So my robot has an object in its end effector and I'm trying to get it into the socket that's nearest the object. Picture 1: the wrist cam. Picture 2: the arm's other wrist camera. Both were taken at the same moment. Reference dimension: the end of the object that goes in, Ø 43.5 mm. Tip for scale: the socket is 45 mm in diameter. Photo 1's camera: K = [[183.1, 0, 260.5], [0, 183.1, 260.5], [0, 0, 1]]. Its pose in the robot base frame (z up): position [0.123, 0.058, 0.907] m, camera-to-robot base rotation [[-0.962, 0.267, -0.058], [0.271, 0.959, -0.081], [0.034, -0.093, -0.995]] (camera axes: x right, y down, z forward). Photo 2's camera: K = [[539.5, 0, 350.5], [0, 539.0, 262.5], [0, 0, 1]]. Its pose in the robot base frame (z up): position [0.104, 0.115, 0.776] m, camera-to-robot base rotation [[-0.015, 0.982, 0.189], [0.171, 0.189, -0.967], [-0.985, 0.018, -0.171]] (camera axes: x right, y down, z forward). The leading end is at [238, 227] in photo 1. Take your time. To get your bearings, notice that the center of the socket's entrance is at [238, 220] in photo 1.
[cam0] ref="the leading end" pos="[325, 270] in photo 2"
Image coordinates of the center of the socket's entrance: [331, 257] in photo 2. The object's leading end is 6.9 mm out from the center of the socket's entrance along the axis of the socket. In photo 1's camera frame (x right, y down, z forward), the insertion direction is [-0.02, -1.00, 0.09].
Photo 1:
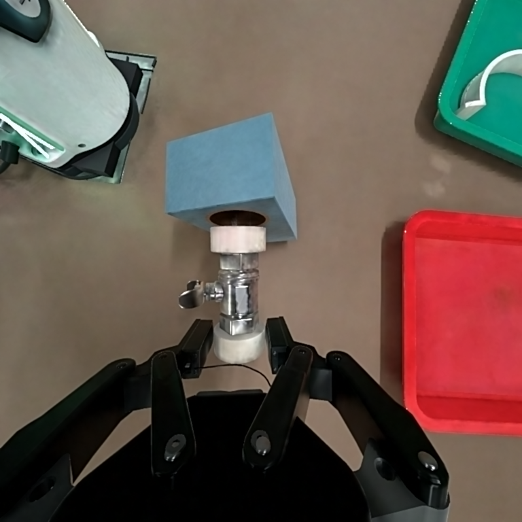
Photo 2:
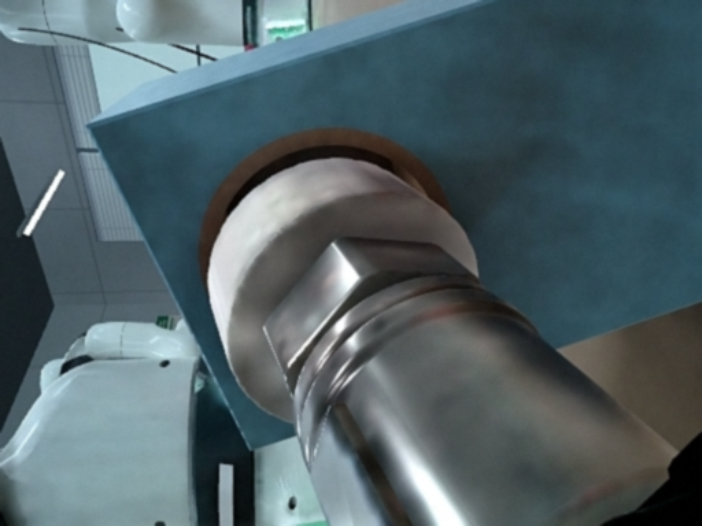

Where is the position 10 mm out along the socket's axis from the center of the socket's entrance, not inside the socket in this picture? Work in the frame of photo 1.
[238, 232]

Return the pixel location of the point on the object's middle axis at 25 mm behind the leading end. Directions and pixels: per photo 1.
[238, 258]

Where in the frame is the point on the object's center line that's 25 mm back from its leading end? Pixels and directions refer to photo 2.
[380, 344]

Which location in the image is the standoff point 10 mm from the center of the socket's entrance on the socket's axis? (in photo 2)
[338, 279]

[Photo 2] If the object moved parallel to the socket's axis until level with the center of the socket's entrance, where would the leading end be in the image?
[321, 255]

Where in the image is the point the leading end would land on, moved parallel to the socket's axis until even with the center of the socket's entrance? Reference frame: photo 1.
[238, 219]

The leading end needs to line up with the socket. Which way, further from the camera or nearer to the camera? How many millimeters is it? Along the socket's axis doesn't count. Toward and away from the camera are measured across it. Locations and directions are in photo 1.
2.0 mm further

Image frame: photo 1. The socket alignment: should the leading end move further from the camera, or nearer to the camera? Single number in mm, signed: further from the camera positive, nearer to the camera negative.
+2.0

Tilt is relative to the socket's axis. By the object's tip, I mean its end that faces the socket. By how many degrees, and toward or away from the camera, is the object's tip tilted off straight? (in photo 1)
12 degrees, toward the camera.

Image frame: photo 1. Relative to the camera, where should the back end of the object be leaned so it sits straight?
Toward the camera

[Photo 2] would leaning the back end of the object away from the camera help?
no

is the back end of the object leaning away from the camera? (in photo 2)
yes
